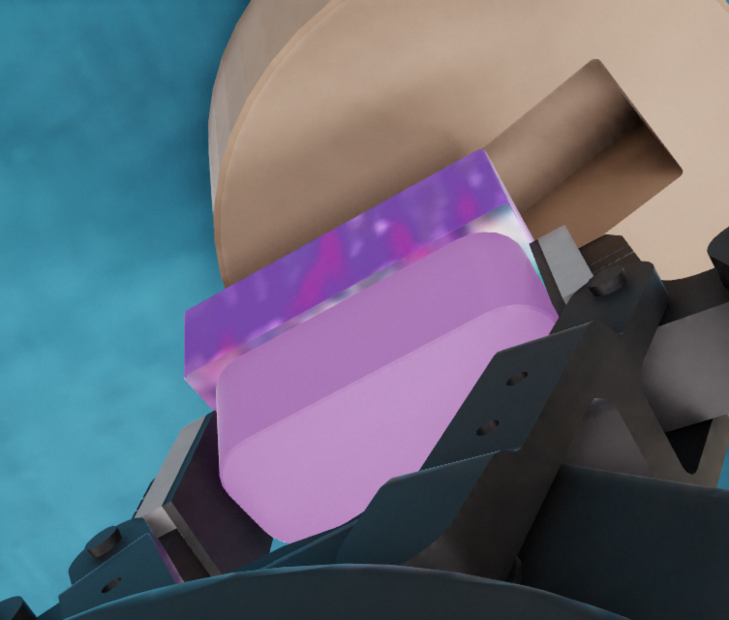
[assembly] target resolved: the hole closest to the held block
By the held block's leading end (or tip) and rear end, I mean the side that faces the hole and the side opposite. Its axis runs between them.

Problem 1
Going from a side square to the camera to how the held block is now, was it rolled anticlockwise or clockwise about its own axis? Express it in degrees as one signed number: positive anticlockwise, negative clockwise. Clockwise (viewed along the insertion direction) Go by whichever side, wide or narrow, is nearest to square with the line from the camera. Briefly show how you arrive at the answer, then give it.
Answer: Across its leading end, its midline runs from [229, 367] to [518, 211]
Square to the camera, that would run from [207, 332] to [531, 251]
So it's rolled about 17° anticlockwise
So: 17
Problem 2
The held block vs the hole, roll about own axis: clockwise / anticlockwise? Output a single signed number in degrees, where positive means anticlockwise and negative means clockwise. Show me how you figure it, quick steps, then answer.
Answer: Across its leading end, its midline runs from [229, 367] to [518, 211]
Matched to the hole, that would run from [249, 386] to [501, 188]
So it's rolled about 12° clockwise
So: -12
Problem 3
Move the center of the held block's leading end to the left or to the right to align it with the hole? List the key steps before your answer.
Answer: Leading end at [370, 291], hole at [507, 222]
Gap along the axis ≈ 6.1 mm
Pushed straight in, it lands at [365, 273]
Its miss has a component of 150.7 px to the left
Scale that way ≈ 5.27 px/mm
Offset = 150.7 / 5.27 = 28.6 mm
So: right
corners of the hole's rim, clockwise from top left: [328, 273], [596, 55], [685, 172], [432, 364]
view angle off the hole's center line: 35 deg
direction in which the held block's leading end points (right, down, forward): [-0.18, -0.59, 0.79]
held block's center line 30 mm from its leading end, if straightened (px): [398, 394]
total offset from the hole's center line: 28.6 mm
